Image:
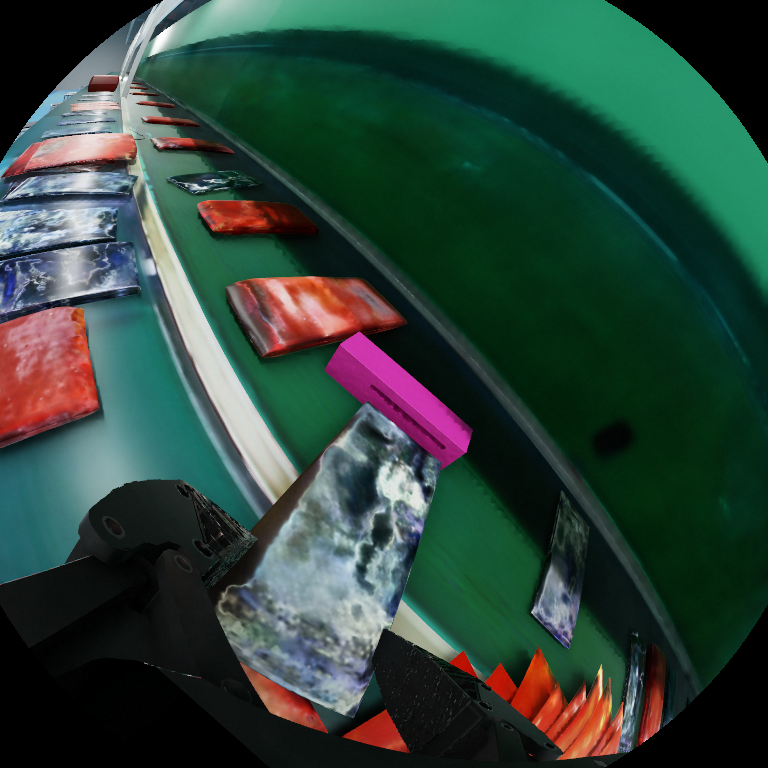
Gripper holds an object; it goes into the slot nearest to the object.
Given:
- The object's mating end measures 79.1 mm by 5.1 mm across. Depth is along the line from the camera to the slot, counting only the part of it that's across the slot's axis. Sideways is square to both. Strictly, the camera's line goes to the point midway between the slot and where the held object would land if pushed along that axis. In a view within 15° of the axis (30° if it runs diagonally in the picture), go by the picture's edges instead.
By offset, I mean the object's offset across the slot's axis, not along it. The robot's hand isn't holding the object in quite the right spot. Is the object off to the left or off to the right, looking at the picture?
It's off to the right.
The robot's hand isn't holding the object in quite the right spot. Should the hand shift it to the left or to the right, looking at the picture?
It should shift it to the left.
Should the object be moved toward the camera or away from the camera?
toward the camera
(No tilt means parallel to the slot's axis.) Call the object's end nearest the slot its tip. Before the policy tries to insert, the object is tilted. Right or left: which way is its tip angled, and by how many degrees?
Left, 2.3 degrees
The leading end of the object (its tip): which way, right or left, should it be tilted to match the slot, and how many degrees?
Right, 2.3°
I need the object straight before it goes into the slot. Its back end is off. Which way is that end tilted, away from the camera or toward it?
Toward the camera.
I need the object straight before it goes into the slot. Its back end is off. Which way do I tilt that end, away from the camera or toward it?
Away from the camera.
